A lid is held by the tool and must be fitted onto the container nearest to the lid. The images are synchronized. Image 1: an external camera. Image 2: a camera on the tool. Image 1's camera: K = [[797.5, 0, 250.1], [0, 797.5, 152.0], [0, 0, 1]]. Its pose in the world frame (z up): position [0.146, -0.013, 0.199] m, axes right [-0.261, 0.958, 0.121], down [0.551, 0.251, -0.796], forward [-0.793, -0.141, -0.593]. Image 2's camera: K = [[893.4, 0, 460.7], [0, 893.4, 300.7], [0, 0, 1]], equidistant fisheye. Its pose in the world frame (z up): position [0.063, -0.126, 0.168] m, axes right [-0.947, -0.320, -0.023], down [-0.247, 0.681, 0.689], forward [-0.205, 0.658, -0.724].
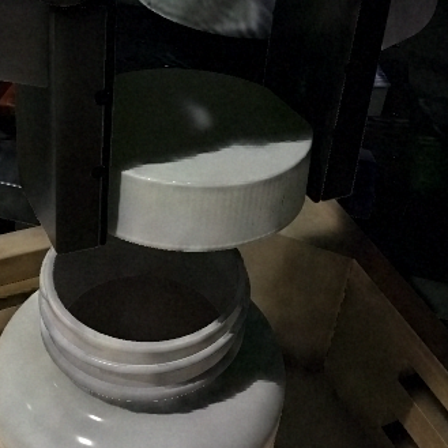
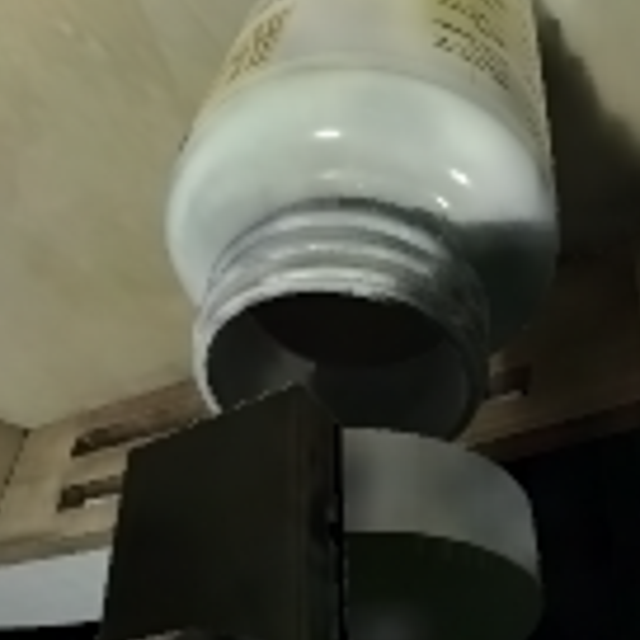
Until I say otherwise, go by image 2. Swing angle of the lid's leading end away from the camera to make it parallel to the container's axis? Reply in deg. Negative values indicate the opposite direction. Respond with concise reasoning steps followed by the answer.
Leading end at (353, 538)
10 mm back along its center line: (357, 618)
If it were straight, that would be at (345, 618)
The difference has a component of 0.9 px closer to the camera
At about 4.03 px/mm, that's 0.9 / 4.03 = 0.2 mm
Its rear end leans asin(0.2 / 10) = 1° that way, so its leading end points farther from the camera
Final answer: -1
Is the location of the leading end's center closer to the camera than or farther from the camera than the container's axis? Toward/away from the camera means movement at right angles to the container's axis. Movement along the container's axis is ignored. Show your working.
Image 2: leading end at (353, 538), container at (335, 387)
Image 1: leading end at (184, 179), container at (145, 268)
Let g be the gap along the axis, d the offset away from image 2's camera, and s the offset to the right in image 2
s ≈ 4.3 mm
In image 2 it looks 16.4 mm out along the axis: 0.76 g + 0.64 d - 0.02 s = 16.4
In image 1 it looks 5.5 mm across the axis (right is positive): 0.98 d + 0.18 s = 5.5
Solving: g = 17.6 mm, d = 4.8 mm
Final answer: Farther
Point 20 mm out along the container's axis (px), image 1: (151, 178)
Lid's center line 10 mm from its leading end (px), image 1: (189, 125)
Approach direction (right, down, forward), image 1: [-0.12, 0.80, 0.59]
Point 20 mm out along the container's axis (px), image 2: (314, 530)
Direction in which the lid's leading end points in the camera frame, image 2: [-0.11, -0.68, 0.72]
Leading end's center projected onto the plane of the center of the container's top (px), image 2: (367, 417)
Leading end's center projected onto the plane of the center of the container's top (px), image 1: (177, 256)
